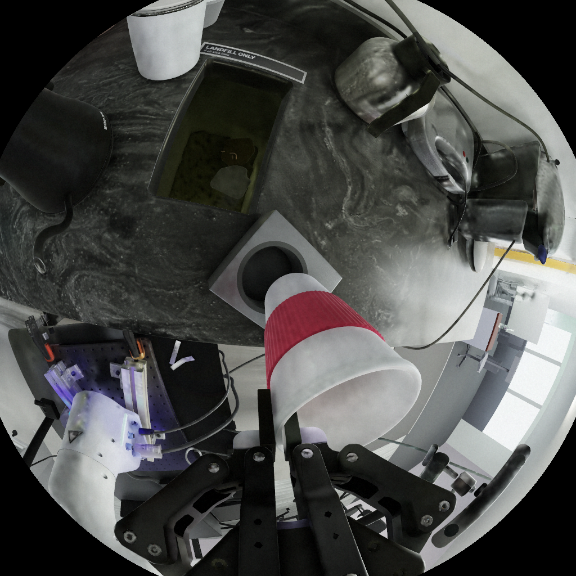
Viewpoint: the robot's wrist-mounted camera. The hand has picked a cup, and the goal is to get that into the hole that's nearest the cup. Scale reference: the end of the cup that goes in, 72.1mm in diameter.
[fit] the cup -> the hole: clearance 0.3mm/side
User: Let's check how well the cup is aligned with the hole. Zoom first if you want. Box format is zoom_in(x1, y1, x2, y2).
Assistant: zoom_in(150, 150, 480, 480)
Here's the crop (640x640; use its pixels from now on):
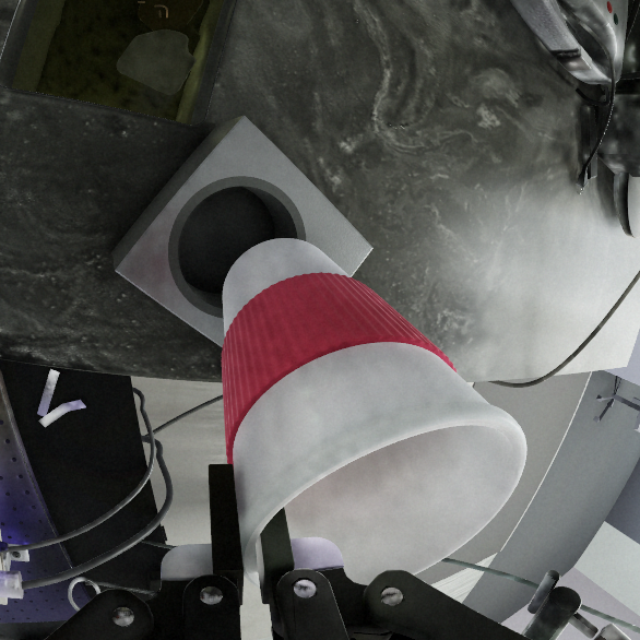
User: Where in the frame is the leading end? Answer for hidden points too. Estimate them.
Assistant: [280, 293]
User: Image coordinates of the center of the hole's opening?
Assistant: [240, 249]
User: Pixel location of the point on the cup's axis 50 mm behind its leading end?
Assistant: [302, 337]
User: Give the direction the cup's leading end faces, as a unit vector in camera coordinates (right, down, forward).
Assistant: [-0.18, -0.37, 0.91]
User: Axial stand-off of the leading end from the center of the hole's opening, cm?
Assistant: 1.1 cm
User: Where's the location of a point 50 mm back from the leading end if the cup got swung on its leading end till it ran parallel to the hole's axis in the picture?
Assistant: [322, 321]
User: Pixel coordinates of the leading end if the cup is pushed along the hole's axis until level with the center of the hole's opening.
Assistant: [273, 287]
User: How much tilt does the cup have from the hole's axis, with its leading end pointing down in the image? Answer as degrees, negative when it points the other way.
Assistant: -8.3
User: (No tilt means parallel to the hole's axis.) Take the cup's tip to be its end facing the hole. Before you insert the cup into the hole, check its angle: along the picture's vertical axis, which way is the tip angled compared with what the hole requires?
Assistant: Up
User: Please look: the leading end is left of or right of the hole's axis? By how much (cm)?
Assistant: right, 2.0 cm
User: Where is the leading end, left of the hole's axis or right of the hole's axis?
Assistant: right
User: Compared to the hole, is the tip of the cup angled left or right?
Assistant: Right.
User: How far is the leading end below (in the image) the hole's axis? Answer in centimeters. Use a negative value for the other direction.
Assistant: 2.5
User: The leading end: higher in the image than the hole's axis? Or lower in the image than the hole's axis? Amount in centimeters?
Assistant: lower, 2.5 cm
